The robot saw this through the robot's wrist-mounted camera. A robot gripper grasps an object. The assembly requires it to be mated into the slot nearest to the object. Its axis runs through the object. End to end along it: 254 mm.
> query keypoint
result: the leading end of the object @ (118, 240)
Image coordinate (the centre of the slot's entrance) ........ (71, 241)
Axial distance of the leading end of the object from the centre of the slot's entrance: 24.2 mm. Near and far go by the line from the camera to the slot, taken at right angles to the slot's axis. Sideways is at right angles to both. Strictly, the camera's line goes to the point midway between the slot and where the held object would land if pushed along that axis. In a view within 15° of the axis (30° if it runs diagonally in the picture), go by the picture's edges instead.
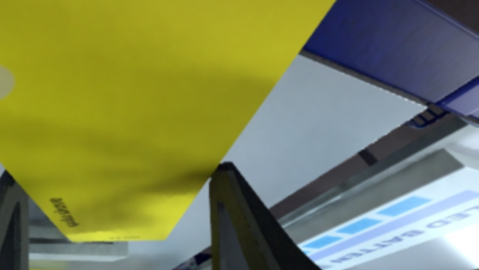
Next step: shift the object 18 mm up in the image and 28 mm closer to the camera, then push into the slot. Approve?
No. Swing the object's back end 12 degrees down in the image and 20 degrees farther from the camera, pivoting on its leading end. Then make that move, and guide it straight in.
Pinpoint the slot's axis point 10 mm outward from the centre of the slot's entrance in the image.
(74, 238)
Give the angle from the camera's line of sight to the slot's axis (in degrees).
17
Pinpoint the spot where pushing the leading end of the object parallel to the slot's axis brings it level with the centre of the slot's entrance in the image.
(107, 245)
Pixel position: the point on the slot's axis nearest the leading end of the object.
(79, 235)
